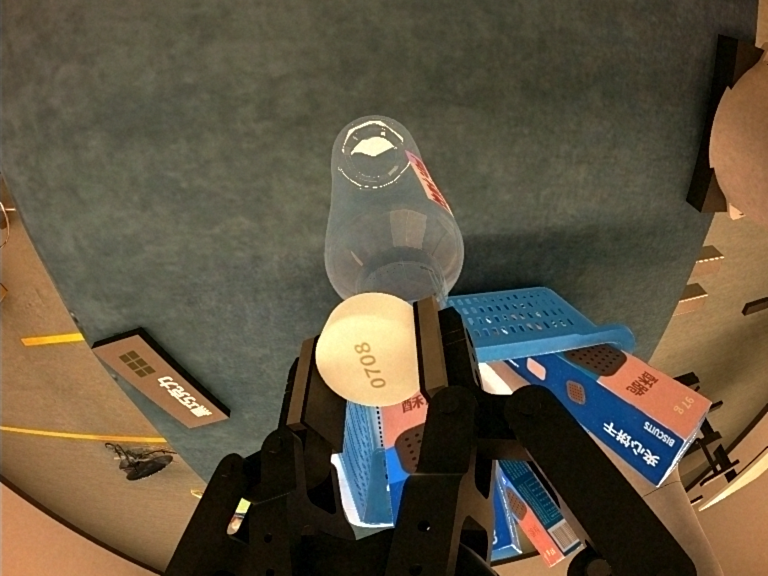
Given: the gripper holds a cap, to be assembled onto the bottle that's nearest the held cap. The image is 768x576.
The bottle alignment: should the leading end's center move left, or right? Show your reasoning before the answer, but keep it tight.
Leading end at (377, 337), bottle at (405, 313)
Gap along the axis ≈ 7.4 mm
Pushed straight on, it lands at (375, 323)
Its miss has a component of 31.1 px left
Scale that way ≈ 2.81 px/mm
Offset = 31.1 / 2.81 = 11.1 mm
=> right
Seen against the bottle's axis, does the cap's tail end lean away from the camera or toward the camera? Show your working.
Leading end at (377, 337)
10 mm back along its center line: (373, 354)
If it were straight, that would be at (379, 359)
The difference has a component of 4.9 px toward the camera
At about 2.04 px/mm, that's 4.9 / 2.04 = 2.4 mm
Its tail end leans asin(2.4 / 10) = 14° that way, so its leading end points away from the camera
=> toward
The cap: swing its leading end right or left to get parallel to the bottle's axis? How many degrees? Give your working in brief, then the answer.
Leading end at (377, 337)
10 mm back along its center line: (373, 354)
If it were straight, that would be at (379, 359)
The difference has a component of 5.3 px left
At about 3.07 px/mm, that's 5.3 / 3.07 = 1.7 mm
Its tail end leans asin(1.7 / 10) = 10° that way, so its leading end points right
=> left, 10 degrees
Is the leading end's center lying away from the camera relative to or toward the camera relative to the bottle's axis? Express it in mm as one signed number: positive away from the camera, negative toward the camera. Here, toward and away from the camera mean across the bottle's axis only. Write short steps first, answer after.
Leading end at (377, 337), bottle at (405, 313)
Gap along the axis ≈ 7.4 mm
Pushed straight on, it lands at (375, 323)
Its miss has a component of 5.3 px away from the camera
Scale that way ≈ 2.05 px/mm
Offset = 5.3 / 2.05 = 2.6 mm
=> 2.6
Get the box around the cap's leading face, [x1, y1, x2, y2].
[327, 291, 429, 378]
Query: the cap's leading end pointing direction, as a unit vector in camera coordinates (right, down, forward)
[0.12, -0.43, 0.89]
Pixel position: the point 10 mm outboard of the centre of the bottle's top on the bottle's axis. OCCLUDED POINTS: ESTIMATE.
(409, 333)
